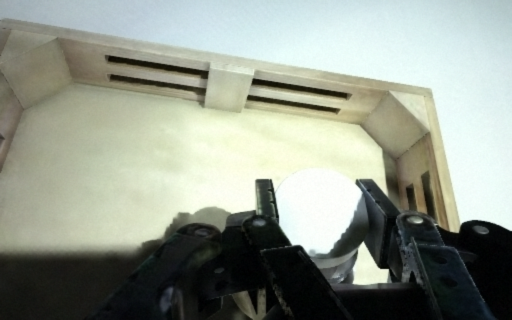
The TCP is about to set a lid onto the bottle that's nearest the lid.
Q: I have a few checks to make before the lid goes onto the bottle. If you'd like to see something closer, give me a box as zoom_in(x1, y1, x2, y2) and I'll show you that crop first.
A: zoom_in(240, 120, 440, 320)
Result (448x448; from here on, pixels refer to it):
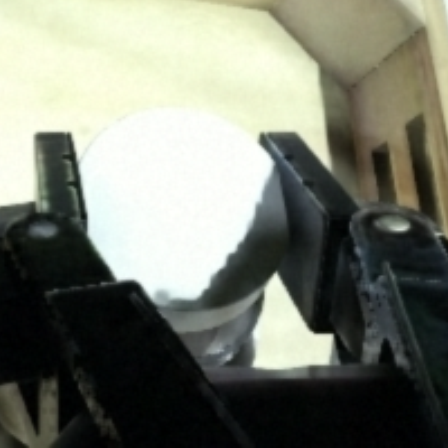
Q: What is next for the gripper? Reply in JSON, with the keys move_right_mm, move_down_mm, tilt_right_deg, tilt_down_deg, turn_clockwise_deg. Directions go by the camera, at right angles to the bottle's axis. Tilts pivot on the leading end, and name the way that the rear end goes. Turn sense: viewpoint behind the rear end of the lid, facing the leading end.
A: {"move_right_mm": 4.8, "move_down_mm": 6.7, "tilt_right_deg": 10, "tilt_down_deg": 5, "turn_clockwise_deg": 0}
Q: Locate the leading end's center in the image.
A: (171, 226)
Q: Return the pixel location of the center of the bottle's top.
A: (182, 273)
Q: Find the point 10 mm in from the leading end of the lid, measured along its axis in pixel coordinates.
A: (180, 204)
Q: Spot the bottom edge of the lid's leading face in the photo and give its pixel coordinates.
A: (180, 332)
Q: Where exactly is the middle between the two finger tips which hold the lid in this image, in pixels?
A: (161, 176)
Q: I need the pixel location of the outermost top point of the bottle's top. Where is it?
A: (175, 188)
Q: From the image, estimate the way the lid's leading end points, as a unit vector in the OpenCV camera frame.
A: [-0.02, 0.52, 0.86]
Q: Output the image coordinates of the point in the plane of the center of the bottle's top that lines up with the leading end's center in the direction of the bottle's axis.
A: (157, 238)
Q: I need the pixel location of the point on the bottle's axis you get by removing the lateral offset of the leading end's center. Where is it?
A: (198, 262)
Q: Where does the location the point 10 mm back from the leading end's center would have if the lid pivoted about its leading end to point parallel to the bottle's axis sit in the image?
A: (189, 209)
